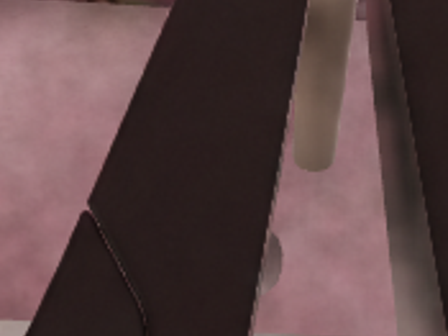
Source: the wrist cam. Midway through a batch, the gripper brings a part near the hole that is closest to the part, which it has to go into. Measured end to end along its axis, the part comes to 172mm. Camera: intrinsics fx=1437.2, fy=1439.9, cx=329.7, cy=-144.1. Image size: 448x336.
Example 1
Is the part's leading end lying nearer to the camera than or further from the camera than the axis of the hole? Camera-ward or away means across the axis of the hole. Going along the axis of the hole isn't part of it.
Further
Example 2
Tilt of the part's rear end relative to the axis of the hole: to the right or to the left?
Left
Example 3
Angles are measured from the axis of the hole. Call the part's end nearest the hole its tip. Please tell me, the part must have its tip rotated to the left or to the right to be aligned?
To the left.
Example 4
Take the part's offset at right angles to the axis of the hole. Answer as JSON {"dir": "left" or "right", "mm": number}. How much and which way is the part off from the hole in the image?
{"dir": "right", "mm": 5.6}
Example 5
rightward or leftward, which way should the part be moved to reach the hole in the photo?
leftward
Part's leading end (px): (313, 156)
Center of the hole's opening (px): (242, 258)
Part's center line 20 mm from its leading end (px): (324, 44)
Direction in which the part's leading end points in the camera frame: [-0.06, 0.67, 0.74]
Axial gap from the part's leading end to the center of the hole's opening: 22.4 mm
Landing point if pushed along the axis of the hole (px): (293, 256)
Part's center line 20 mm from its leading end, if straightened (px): (336, 45)
